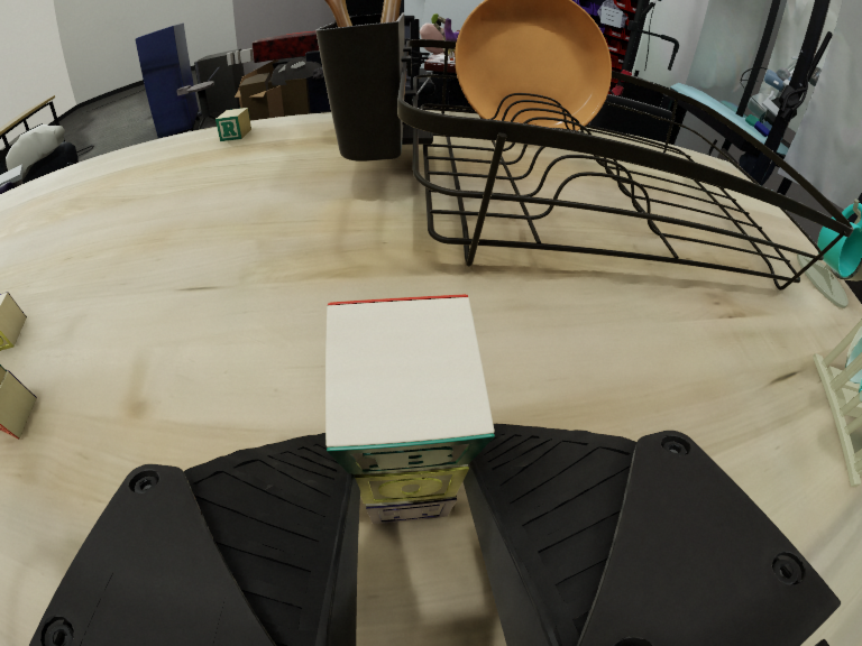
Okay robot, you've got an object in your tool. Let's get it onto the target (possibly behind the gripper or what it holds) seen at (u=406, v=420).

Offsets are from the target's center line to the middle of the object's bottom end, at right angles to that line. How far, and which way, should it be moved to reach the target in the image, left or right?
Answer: 0.7 mm right
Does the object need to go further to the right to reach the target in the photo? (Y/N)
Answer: Y
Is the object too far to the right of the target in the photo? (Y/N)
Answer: N
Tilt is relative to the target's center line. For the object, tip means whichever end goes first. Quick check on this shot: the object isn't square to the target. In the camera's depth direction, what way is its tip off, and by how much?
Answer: Away from the camera, 9.5°
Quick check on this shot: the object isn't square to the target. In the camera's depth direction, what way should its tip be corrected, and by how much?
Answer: Toward the camera, 9.5°
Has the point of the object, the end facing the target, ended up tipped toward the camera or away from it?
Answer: Away from it
